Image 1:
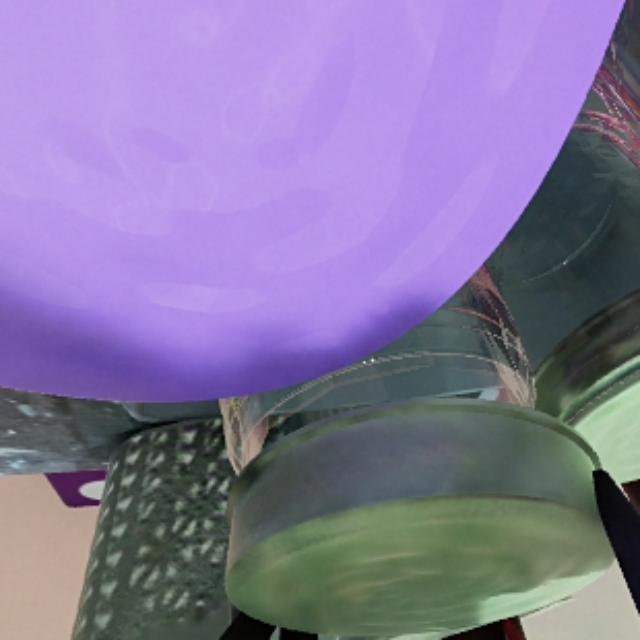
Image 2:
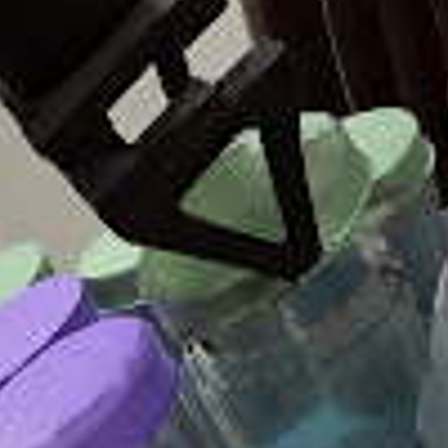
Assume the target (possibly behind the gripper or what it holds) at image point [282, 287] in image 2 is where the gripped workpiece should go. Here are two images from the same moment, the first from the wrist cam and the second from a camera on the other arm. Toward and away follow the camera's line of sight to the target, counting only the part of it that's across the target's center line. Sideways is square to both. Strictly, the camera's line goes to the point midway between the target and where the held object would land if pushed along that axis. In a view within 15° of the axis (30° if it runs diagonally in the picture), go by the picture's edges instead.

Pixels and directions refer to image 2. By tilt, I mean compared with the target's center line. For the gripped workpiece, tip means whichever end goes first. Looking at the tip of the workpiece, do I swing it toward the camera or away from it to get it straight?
Toward
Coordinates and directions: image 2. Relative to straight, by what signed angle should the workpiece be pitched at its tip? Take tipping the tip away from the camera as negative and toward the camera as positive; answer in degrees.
+6°
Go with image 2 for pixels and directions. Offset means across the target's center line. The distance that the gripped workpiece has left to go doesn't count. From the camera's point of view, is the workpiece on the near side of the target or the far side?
The far side.
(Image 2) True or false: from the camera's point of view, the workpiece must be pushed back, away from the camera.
False
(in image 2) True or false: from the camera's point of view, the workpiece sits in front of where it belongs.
False
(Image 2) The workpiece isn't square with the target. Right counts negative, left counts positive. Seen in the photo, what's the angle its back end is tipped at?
12°
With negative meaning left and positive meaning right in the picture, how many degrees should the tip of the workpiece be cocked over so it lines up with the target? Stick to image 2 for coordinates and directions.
-12°
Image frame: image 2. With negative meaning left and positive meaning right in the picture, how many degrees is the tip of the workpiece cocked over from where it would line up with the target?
12°
